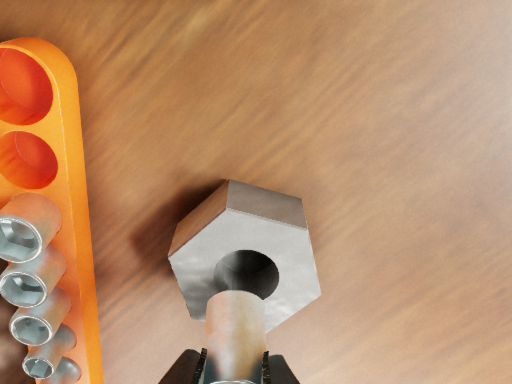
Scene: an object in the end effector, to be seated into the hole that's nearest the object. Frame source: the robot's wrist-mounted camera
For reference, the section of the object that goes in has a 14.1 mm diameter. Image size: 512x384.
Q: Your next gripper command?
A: Tilt the object's back end 18° nearer to the camera, pivoting on its leading end. Shift the object 2.1 mm to the right and 4.5 mm nearer to the camera. Then push it straight in.
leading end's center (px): [236, 305]
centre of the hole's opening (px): [246, 277]
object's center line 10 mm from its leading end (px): [234, 344]
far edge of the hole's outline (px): [244, 303]
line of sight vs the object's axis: 59°
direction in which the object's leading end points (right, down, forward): [0.01, -0.70, 0.71]
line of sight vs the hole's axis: 37°
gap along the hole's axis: 4.8 mm
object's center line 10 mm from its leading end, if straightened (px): [234, 335]
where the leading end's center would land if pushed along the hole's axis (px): [236, 291]
